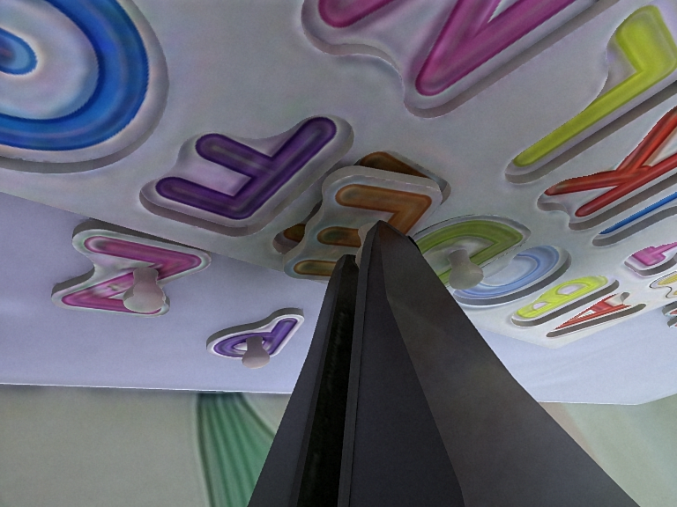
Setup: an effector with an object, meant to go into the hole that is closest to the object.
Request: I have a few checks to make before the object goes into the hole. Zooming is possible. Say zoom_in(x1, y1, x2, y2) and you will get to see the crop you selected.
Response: zoom_in(190, 60, 500, 370)
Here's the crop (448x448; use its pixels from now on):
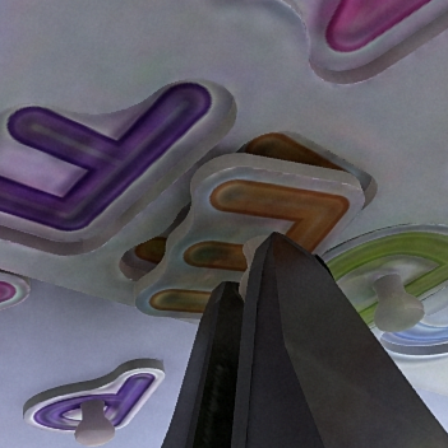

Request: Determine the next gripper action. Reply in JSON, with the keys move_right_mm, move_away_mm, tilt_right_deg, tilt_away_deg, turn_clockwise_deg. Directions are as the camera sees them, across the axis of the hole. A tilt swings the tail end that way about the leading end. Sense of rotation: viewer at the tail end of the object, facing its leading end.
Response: {"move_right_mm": 1.7, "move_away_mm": -0.3, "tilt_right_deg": 0, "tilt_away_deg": 0, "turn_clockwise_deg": 18}

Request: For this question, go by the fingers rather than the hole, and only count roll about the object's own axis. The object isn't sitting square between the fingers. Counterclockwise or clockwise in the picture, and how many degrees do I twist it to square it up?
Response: Clockwise, 15°

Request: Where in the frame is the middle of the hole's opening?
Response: (245, 231)

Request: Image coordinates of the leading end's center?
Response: (238, 244)

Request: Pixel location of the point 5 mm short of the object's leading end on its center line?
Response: (243, 266)

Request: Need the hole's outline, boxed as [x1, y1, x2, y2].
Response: [122, 134, 376, 302]

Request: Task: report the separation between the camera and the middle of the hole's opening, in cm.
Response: 12.4 cm

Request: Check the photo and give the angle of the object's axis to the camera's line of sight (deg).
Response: 56

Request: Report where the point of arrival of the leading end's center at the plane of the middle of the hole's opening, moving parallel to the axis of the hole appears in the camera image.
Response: (236, 234)

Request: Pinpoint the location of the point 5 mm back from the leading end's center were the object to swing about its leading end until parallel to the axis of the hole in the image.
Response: (244, 266)
